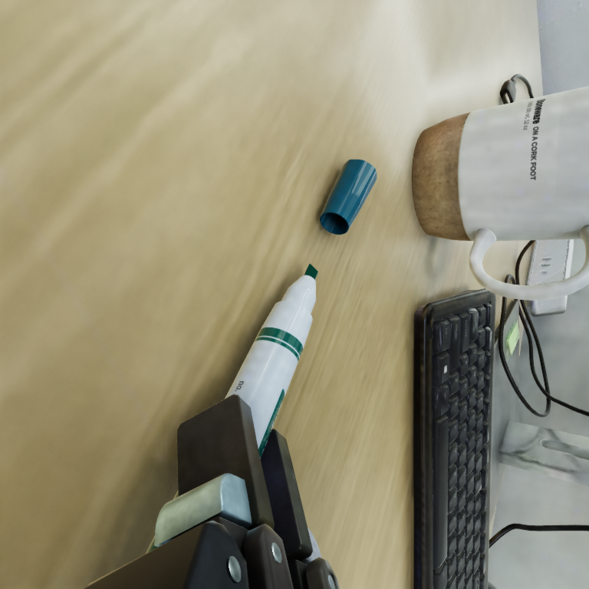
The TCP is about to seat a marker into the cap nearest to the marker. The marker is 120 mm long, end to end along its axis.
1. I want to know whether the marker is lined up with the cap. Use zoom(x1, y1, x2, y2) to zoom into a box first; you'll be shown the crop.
zoom(250, 200, 400, 350)
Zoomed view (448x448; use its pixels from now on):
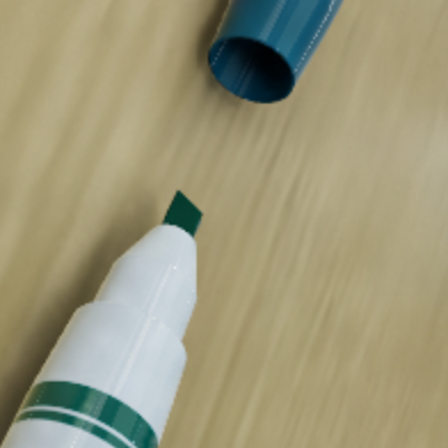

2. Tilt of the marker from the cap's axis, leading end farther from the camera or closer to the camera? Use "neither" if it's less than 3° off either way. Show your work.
If it were straight, the marker would be seen about 57° from end-on
It's seen about 52° from end-on
Its back end leans 57 - 52 = 5° closer to the camera, so its leading end points farther from the camera
So: Farther

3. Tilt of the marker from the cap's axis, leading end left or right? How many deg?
2° left
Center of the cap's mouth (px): (250, 70)
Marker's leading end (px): (185, 197)
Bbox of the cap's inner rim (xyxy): [210, 37, 292, 101]
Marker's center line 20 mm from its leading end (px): (134, 309)
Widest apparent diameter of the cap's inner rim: 87 px
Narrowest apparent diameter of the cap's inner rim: 57 px
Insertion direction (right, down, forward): [0.40, -0.78, 0.48]
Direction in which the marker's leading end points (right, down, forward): [0.35, -0.76, 0.55]
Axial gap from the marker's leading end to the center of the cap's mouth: 25.6 mm
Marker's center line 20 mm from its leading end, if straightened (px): (127, 313)
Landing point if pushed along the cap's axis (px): (250, 67)
